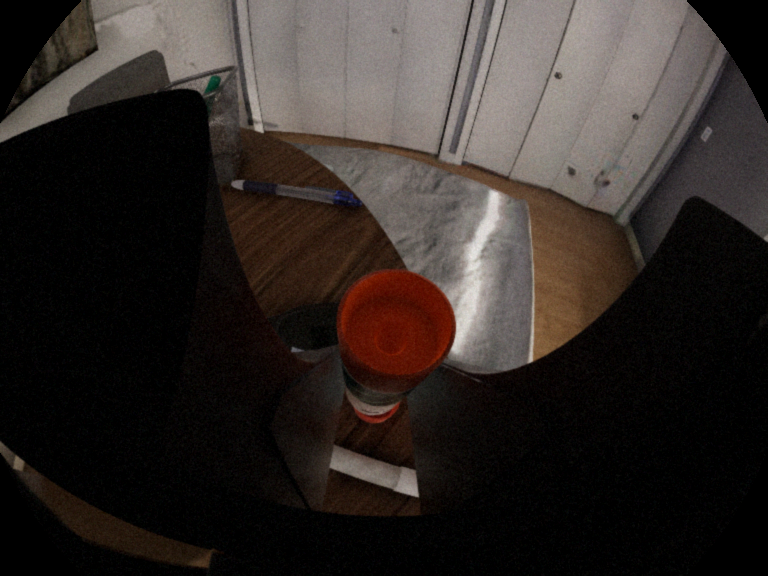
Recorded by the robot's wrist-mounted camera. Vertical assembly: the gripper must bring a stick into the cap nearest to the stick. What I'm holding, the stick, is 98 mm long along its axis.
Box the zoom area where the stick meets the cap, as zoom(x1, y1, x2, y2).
zoom(320, 370, 420, 470)
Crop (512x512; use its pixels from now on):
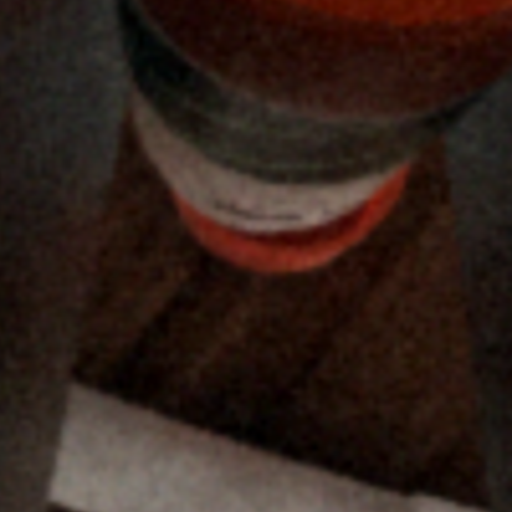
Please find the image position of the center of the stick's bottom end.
[263, 120]
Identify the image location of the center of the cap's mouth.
[287, 136]
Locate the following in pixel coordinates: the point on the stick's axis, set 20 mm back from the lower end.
[276, 85]
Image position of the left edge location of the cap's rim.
[172, 133]
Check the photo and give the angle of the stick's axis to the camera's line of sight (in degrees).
10°
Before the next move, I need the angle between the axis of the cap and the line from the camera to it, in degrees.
10°
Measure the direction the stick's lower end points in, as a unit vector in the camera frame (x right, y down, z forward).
[-0.10, 0.50, 0.86]
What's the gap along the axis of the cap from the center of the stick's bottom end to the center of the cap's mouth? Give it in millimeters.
Unclear from nearly end-on: roughly 0 to 9 mm. A side view would settle it.
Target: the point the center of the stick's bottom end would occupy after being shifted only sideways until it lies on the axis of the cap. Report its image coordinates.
[289, 130]
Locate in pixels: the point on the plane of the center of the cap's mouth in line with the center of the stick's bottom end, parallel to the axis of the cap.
[262, 126]
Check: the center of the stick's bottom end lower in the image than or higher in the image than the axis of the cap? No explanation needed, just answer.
higher
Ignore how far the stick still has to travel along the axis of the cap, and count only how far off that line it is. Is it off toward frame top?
Yes
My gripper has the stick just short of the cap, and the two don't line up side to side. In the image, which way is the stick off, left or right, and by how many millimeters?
Left, 2.7 mm
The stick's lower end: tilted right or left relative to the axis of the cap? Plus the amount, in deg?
left, 1°
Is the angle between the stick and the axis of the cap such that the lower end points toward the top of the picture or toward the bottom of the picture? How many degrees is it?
up, 1°
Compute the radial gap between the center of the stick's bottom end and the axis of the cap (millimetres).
2.9 mm
